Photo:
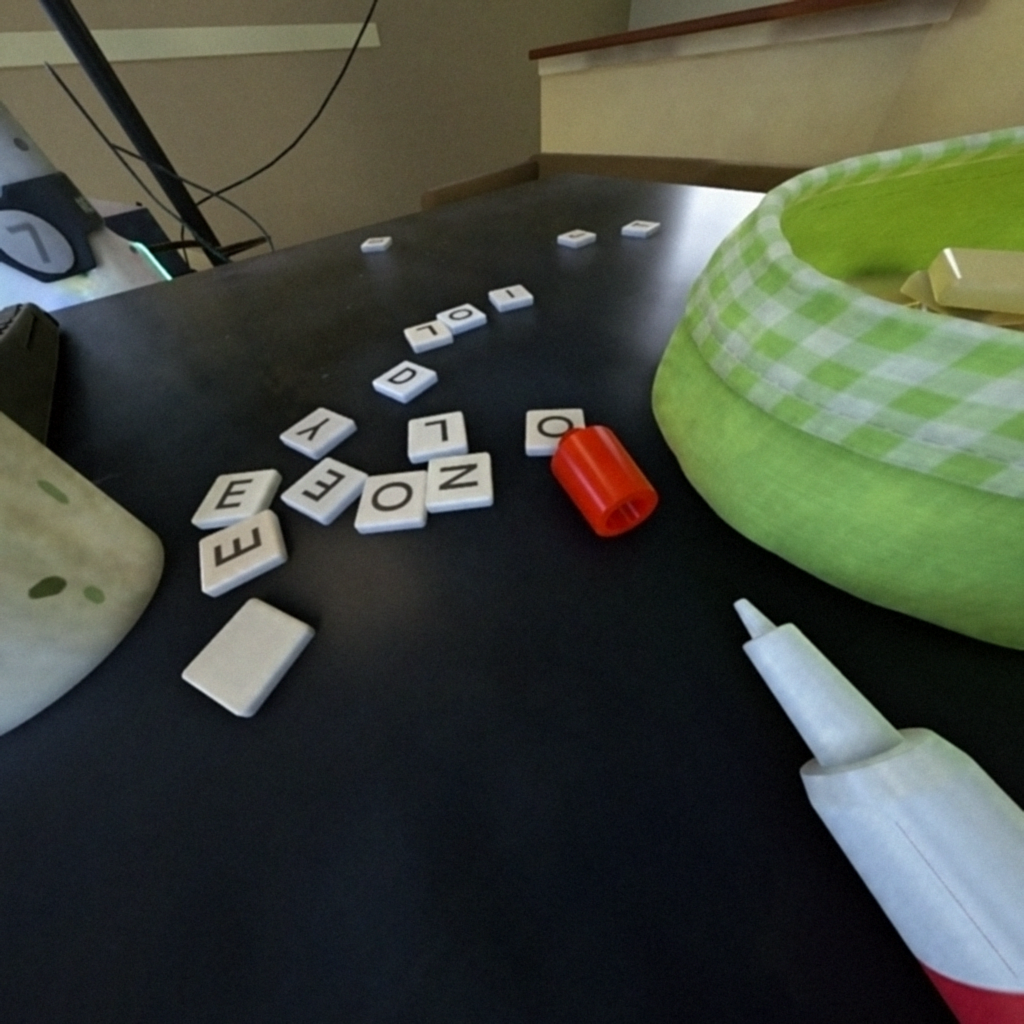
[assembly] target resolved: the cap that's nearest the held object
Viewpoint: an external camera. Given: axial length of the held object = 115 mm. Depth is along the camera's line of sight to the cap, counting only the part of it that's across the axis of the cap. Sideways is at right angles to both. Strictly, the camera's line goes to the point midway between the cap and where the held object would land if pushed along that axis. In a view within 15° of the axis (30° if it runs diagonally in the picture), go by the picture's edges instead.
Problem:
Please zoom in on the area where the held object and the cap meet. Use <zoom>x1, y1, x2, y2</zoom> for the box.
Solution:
<zoom>500, 300, 1010, 810</zoom>
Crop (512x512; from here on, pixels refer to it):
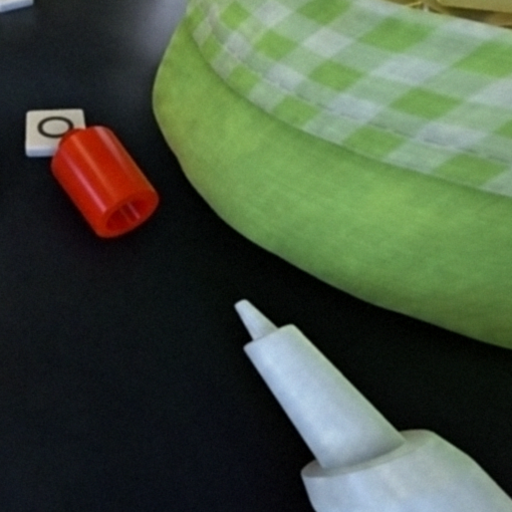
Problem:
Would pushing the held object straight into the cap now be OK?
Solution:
Not yet. Shift the held object 6.7 mm left and 3.3 mm to the far side. Then push it straight in.
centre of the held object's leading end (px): (239, 302)
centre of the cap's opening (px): (127, 215)
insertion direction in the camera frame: [-0.34, -0.73, 0.59]
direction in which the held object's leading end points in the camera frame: [-0.32, -0.73, 0.60]
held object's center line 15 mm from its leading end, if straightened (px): (316, 394)
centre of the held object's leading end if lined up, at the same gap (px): (205, 323)
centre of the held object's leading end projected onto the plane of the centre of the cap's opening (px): (149, 192)
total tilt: 1.2°
